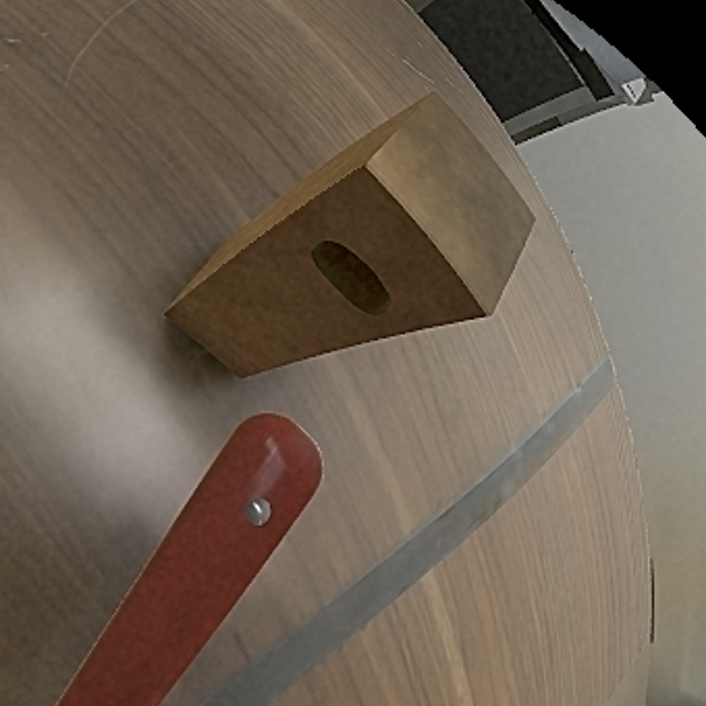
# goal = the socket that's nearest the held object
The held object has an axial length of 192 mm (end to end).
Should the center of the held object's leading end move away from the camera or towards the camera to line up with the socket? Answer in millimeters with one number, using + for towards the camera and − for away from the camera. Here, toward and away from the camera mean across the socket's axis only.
1.2
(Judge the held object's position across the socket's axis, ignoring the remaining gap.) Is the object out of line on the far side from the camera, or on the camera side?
On the far side from the camera, 1.2 mm.
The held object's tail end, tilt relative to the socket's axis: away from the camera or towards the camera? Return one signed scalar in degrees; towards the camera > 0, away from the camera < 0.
-4
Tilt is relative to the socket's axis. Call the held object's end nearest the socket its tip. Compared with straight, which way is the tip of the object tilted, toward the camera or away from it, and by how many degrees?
Toward the camera, 4°
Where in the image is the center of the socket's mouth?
x=352, y=278
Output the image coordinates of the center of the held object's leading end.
x=297, y=428
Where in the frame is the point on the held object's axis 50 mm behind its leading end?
x=131, y=672
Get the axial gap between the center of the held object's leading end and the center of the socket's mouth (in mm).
33.5 mm
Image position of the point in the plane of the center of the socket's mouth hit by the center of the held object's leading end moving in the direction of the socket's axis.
x=382, y=304
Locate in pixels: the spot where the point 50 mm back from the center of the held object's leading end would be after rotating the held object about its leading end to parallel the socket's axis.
x=125, y=673
